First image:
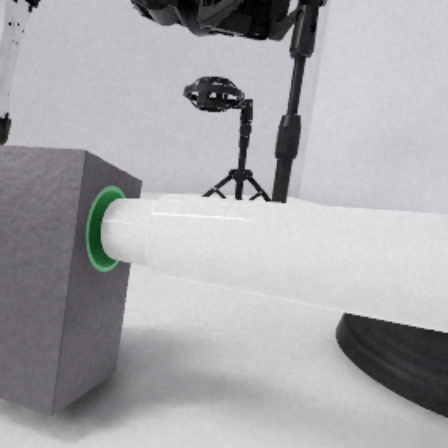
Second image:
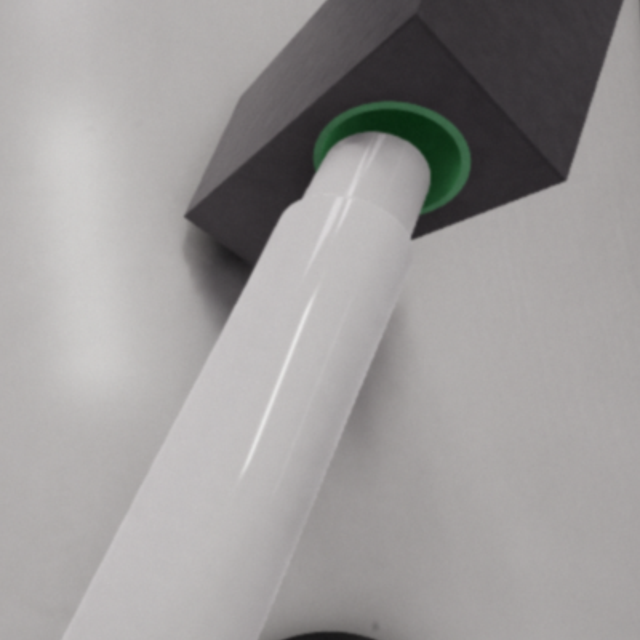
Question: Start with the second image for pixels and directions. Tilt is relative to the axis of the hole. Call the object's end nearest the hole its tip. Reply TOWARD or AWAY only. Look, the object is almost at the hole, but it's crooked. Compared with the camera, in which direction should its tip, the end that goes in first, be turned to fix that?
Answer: TOWARD

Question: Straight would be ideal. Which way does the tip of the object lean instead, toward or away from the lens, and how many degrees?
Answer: Away from the lens, 2°

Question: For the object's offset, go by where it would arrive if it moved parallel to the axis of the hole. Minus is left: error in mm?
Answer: -1.7 mm

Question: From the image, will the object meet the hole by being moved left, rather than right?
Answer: No

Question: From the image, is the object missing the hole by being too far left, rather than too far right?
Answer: Yes

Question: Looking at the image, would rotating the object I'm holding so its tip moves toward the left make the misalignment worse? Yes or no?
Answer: No

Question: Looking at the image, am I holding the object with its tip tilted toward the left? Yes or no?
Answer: No

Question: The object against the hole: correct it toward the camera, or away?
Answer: away

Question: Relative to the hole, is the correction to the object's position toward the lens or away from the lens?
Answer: Away from the lens

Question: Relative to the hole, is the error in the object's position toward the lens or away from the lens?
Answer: Toward the lens
